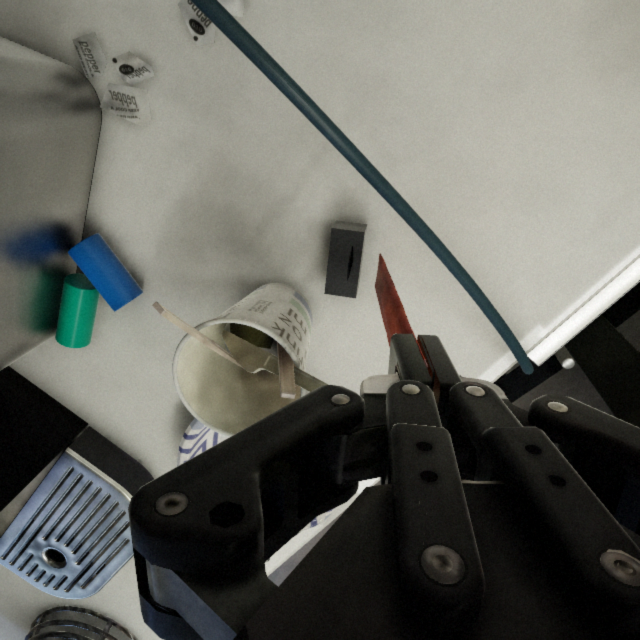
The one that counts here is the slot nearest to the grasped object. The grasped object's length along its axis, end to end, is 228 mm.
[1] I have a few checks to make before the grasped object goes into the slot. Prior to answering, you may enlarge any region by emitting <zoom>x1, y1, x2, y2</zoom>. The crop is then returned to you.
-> <zoom>330, 230, 450, 350</zoom>
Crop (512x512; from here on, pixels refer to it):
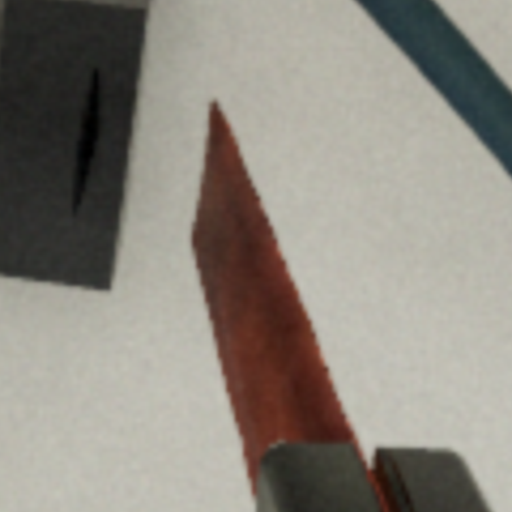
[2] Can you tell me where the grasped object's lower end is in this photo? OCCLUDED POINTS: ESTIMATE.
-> (203, 170)
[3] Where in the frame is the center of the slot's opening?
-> (87, 143)
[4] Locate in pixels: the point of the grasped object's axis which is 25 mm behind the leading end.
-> (211, 197)
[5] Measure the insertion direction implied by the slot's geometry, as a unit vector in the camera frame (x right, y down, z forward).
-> [0.15, -0.38, 0.91]
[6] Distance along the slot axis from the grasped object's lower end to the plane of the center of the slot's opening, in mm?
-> Hard to tell from this far: about 0 to 26 mm. A closer look would settle it.
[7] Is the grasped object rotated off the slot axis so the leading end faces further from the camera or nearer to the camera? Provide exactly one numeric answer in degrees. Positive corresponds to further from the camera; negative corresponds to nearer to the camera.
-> 8
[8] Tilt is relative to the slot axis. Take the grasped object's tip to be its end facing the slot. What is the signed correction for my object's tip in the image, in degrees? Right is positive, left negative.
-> 4°
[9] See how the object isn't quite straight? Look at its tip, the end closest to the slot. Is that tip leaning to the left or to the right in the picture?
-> Left
